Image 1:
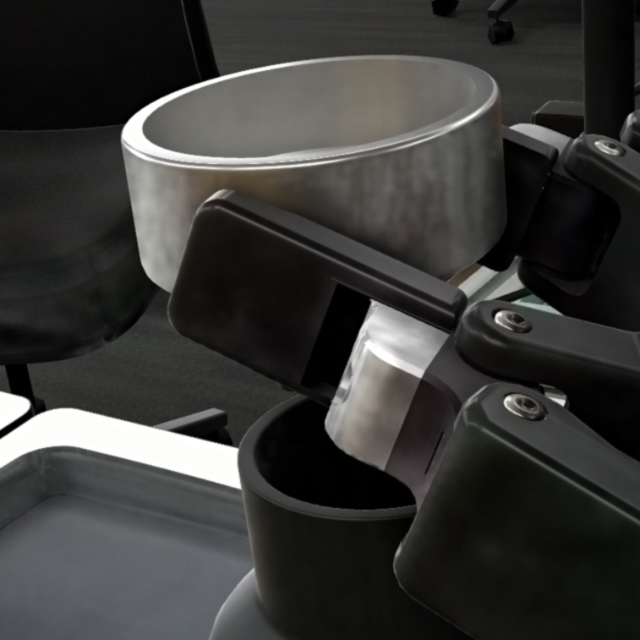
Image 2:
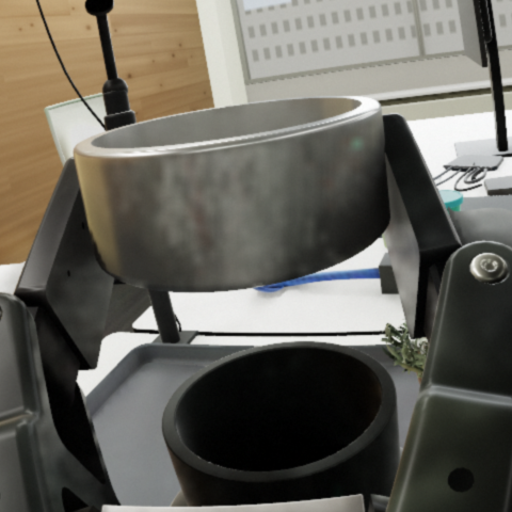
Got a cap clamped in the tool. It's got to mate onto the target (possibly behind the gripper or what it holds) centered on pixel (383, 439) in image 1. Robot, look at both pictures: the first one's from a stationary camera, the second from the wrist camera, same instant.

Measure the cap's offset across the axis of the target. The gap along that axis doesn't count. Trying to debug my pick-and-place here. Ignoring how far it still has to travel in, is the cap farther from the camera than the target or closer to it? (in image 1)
Farther
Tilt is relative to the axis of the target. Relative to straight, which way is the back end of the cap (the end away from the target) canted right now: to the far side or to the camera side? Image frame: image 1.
Far side
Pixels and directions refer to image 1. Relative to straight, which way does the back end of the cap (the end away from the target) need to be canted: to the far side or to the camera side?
Camera side
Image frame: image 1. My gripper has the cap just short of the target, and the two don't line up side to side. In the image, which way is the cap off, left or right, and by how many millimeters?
Left, 5.9 mm
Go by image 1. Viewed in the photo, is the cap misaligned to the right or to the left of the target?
Left
